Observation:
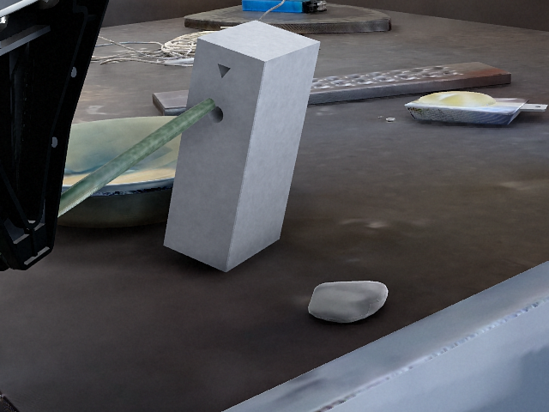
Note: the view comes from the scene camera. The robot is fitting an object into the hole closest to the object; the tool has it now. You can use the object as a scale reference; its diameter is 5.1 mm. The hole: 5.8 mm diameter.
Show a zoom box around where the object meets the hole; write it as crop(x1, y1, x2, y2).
crop(140, 40, 240, 140)
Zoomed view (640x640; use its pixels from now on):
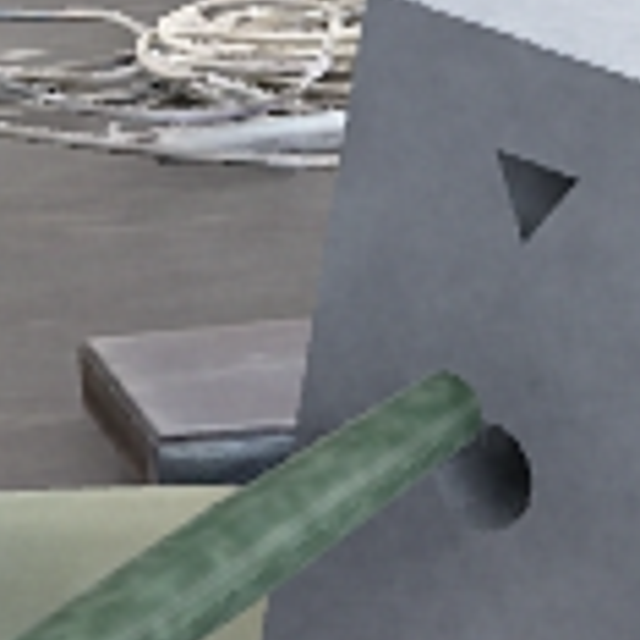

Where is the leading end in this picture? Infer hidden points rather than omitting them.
x=458, y=401

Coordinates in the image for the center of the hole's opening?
x=483, y=476

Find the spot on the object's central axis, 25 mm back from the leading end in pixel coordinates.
x=193, y=581

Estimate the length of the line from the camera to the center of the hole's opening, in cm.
39.1 cm

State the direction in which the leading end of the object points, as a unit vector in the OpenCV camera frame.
[0.48, -0.41, 0.78]

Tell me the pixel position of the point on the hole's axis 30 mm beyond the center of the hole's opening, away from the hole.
x=160, y=608

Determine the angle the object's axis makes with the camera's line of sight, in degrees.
38.5°

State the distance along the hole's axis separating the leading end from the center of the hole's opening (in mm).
3 mm

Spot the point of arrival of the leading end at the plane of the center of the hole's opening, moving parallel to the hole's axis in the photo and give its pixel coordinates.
x=490, y=388

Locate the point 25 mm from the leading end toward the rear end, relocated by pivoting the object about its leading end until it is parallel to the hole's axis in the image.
x=188, y=506

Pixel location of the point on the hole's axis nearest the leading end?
x=451, y=489

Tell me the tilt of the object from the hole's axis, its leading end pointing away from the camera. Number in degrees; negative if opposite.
-3.8

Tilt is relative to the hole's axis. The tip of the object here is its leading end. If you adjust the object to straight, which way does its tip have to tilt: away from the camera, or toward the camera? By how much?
Away from the camera, 3.8 degrees

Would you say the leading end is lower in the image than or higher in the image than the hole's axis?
higher

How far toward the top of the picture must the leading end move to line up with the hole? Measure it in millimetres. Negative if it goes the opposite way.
-4

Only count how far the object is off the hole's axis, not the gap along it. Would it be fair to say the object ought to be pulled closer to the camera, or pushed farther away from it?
pushed

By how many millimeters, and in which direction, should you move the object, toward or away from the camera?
2 mm away from the camera

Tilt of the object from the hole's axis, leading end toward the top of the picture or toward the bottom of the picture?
up
